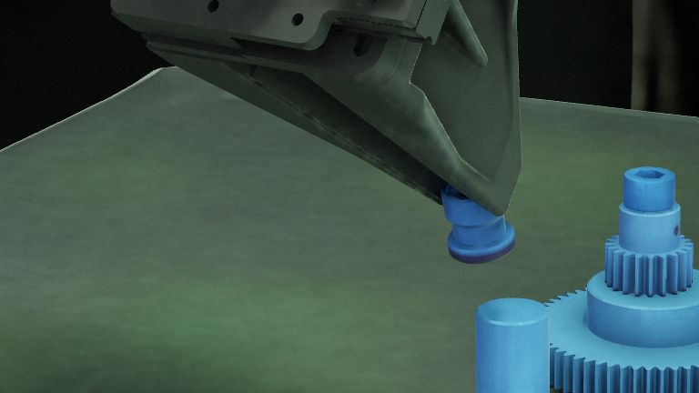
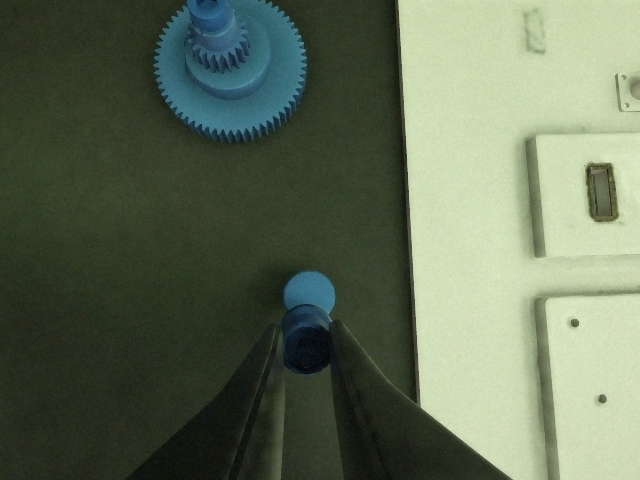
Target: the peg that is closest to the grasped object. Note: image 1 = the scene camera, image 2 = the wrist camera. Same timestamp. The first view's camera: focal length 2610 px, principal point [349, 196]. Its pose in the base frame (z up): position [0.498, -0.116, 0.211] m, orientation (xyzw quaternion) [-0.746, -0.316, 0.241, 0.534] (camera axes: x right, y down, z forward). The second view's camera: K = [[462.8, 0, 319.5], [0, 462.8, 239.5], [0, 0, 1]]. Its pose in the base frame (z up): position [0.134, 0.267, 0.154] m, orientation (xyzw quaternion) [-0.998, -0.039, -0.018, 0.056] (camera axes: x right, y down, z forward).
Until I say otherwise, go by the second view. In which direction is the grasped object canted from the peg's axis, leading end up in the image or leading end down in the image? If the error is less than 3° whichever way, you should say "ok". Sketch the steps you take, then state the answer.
Leading end at [306, 329]
20 mm back along its center line: [306, 356]
If it were straight, that would be at [307, 336]
The difference has a component of 20.2 px down in the image
At about 4.52 px/mm, that's 20.2 / 4.52 = 4.5 mm
Its rear end leans asin(4.5 / 20) = 13° that way, so its leading end points up in the image
Answer: up
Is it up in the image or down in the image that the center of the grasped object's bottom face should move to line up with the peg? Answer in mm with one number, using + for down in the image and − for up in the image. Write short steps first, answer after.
Leading end at [306, 329], peg at [309, 296]
Gap along the axis ≈ 16.4 mm
Pushed straight on, it lands at [305, 325]
Its miss has a component of 28.6 px down in the image
Scale that way ≈ 3.32 px/mm
Offset = 28.6 / 3.32 = 8.6 mm
Answer: -8.6
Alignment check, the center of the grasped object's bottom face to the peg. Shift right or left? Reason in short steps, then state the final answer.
Leading end at [306, 329], peg at [309, 296]
Gap along the axis ≈ 16.4 mm
Pushed straight on, it lands at [305, 325]
Its miss has a component of 3.4 px left
Scale that way ≈ 3.28 px/mm
Offset = 3.4 / 3.28 = 1.0 mm
Answer: right
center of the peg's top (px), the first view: [512, 310]
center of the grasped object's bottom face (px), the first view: [482, 247]
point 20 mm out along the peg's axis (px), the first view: [512, 221]
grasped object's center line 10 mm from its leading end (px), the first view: [475, 206]
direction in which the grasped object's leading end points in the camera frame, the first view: [0.18, 0.87, 0.46]
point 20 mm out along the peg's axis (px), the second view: [310, 297]
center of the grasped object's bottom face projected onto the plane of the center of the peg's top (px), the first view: [483, 320]
